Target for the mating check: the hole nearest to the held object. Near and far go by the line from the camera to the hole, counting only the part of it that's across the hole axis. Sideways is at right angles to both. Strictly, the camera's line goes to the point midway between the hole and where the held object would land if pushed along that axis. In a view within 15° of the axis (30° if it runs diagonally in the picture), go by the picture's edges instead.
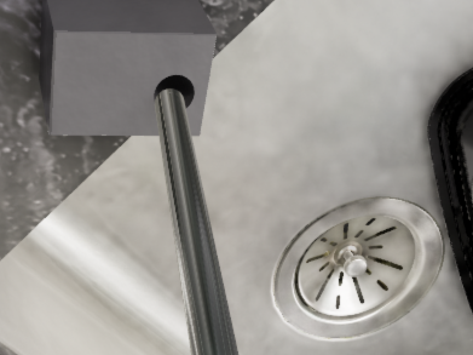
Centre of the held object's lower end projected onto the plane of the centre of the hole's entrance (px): (166, 95)

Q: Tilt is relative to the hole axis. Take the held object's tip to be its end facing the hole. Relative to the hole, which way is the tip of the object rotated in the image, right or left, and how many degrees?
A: Right, 4 degrees

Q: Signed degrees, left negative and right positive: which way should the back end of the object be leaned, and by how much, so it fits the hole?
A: +4°
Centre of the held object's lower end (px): (169, 103)

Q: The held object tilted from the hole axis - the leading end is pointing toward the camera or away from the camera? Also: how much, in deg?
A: Away, 6°
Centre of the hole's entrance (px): (174, 94)
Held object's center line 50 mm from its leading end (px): (180, 165)
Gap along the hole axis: 6 mm
